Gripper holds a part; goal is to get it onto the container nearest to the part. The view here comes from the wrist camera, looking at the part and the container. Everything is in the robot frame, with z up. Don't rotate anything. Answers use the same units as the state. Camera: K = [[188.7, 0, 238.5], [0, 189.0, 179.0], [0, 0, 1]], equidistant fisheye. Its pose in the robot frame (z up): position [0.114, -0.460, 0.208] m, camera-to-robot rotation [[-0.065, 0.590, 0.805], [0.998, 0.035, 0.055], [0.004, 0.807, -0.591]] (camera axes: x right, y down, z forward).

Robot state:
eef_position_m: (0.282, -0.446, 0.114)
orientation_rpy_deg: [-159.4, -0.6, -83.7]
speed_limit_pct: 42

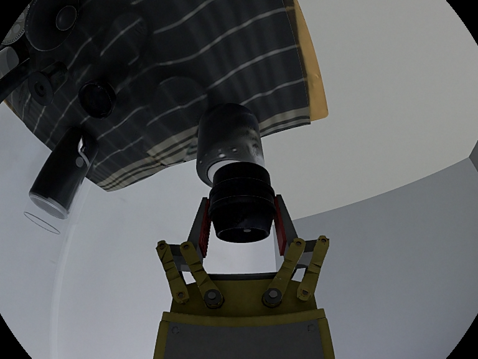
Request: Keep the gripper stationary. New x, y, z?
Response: (0.282, -0.446, 0.114)

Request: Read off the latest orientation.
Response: [-159.4, -0.6, -83.7]
